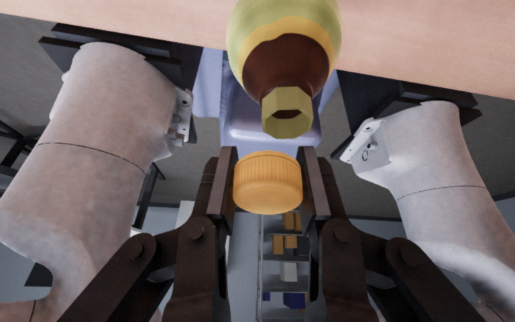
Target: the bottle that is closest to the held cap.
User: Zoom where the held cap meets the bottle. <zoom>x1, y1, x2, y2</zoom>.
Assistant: <zoom>200, 70, 340, 210</zoom>
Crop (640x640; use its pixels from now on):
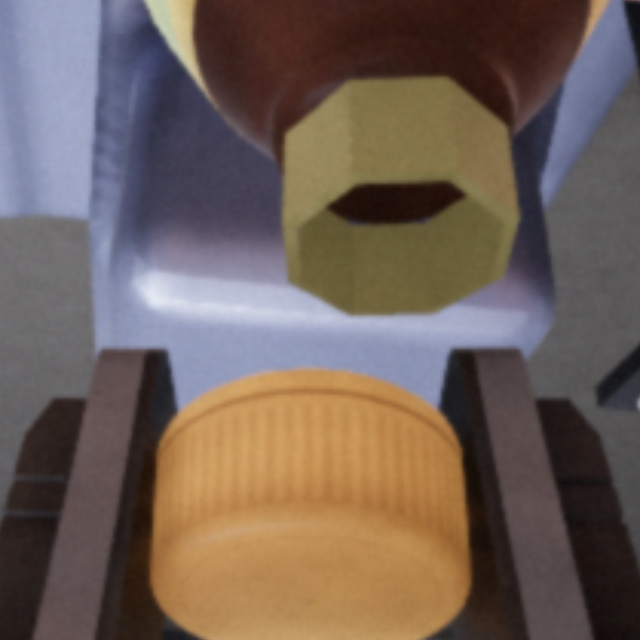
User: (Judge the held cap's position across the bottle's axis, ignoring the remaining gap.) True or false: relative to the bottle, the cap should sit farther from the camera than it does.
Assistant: False
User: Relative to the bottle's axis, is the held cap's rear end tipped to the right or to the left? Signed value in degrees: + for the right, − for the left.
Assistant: 1
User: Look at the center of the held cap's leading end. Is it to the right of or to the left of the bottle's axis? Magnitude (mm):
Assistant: left, 9.9 mm
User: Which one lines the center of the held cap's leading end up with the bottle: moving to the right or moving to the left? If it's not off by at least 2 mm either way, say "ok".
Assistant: right
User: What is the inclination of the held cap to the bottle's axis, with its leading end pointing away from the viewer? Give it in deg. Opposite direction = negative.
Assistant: 11
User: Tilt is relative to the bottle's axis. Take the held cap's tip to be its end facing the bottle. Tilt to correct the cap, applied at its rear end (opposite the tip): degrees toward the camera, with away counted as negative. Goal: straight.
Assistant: -11°
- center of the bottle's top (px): [396, 252]
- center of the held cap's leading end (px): [308, 461]
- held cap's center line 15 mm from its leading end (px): [308, 589]
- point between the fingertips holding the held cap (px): [307, 444]
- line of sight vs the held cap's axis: 55 deg
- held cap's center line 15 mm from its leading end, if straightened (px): [307, 599]
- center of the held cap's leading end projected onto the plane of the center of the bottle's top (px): [309, 291]
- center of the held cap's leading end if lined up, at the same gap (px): [405, 430]
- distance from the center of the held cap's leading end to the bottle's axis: 12.1 mm
